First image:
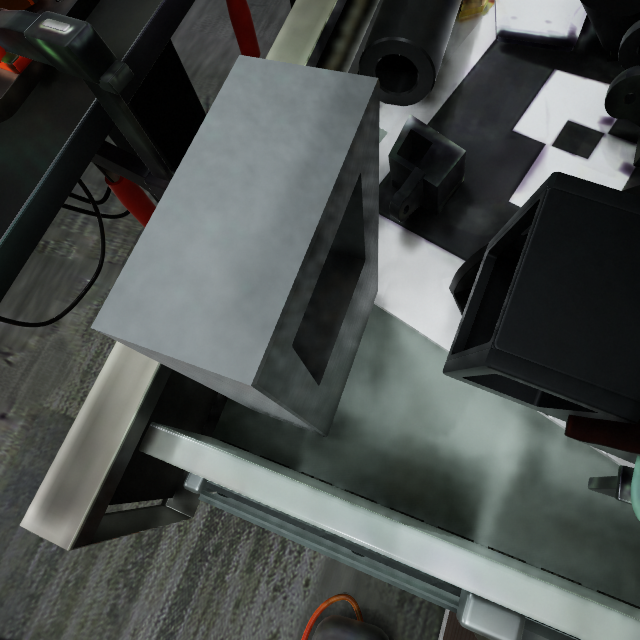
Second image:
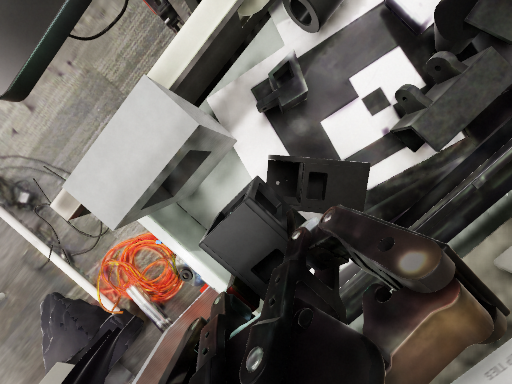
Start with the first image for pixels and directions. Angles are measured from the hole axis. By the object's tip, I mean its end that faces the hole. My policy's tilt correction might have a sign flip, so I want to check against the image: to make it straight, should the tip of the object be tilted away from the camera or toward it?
The tip should be tilted away from the camera.
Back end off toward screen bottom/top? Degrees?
Toward screen bottom, 5°
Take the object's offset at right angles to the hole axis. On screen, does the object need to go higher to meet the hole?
No
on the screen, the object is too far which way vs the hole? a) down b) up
b
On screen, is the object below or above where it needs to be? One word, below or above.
above
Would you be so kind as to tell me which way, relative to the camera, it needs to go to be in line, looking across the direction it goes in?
Away from the camera
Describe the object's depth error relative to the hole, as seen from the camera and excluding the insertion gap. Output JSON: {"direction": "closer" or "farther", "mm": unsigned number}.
{"direction": "closer", "mm": 2.4}
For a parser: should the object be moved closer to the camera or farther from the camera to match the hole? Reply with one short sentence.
It should be moved farther from the camera.
